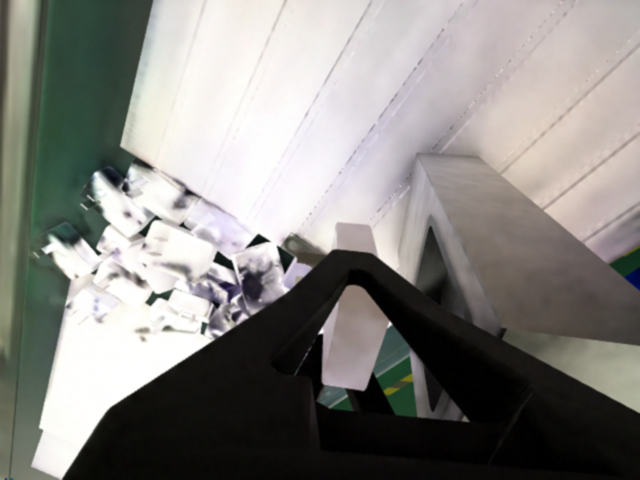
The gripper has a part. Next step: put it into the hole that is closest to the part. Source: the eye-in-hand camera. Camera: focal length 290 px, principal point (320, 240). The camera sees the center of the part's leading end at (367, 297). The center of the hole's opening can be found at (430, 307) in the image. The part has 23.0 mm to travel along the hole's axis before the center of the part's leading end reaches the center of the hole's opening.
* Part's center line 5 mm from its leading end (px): (354, 296)
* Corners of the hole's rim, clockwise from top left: (430, 221), (467, 326), (431, 418), (412, 297)
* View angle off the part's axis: 77.6 degrees
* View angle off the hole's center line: 75.8 degrees
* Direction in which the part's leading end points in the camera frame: [0.99, 0.13, 0.03]
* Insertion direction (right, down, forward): [0.99, 0.10, -0.13]
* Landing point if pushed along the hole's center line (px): (430, 305)
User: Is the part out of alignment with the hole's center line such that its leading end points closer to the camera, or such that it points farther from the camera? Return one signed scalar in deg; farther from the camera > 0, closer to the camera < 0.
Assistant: 9.6
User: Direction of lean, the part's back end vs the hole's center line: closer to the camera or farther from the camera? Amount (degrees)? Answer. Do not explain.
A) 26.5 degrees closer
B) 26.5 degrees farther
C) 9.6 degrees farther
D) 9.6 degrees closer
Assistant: D
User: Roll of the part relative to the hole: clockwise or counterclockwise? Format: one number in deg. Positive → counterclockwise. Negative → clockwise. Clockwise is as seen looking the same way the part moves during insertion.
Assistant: 0.8
